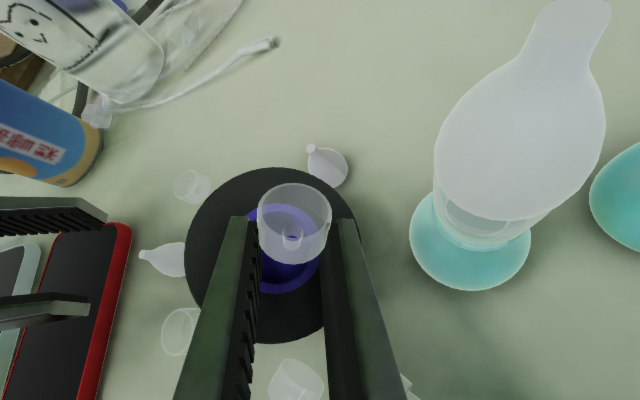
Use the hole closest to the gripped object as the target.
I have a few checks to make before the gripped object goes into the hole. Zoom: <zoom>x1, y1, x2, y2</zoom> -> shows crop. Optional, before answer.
<zoom>170, 160, 370, 360</zoom>
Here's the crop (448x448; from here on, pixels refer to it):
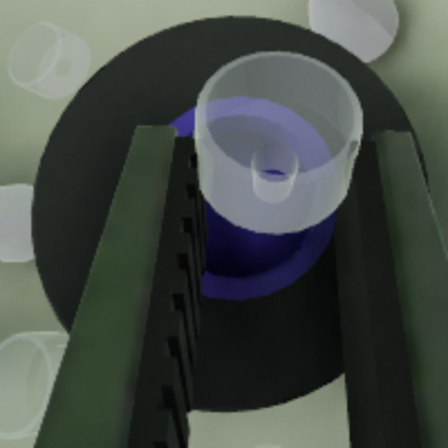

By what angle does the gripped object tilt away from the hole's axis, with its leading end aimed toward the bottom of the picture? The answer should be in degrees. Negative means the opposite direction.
20

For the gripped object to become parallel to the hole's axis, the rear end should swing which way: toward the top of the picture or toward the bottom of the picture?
down
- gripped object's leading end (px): [272, 186]
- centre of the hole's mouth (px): [240, 192]
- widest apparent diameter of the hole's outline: 167 px
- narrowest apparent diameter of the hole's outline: 161 px
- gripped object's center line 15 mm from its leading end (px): [279, 121]
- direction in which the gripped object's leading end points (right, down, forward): [-0.14, 0.63, 0.77]

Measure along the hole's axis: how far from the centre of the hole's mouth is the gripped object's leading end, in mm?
Can't tell exactly from nearly end-on: probably 4 to 15 mm. A side view would settle it.
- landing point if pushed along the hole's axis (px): [269, 197]
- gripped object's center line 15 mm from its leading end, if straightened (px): [278, 163]
